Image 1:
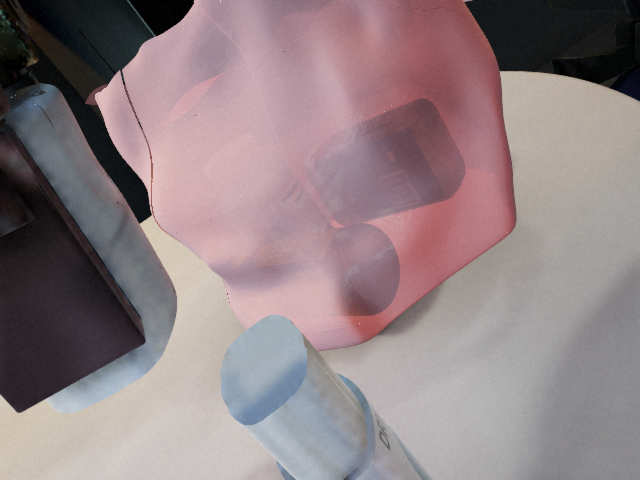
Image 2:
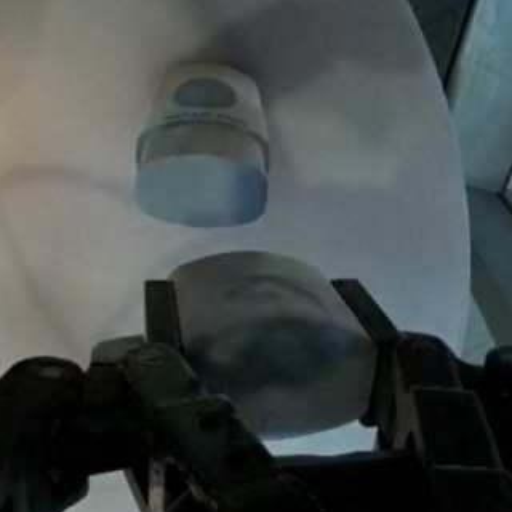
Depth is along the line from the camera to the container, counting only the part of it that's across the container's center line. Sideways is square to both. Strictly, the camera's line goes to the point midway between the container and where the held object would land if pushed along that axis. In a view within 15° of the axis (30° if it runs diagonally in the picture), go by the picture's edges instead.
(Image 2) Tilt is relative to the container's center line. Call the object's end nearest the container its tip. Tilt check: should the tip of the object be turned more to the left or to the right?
right
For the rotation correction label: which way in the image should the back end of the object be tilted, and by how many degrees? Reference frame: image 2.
Left, 7°
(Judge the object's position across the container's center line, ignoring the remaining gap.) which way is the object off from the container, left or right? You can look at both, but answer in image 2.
right
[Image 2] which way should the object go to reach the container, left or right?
left
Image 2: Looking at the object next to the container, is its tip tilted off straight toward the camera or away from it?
Its tip is tilted off away from the camera.
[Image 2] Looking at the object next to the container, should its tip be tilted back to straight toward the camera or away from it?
Its tip should be tilted back toward the camera.
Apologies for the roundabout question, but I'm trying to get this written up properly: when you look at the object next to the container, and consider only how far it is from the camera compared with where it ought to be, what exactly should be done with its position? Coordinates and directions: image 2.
Move it closer to the camera
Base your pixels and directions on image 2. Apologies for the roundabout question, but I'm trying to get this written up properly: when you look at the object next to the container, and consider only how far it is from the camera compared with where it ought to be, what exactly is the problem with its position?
It's too far from the camera
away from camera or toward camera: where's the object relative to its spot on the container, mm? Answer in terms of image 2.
away from camera, 15.4 mm
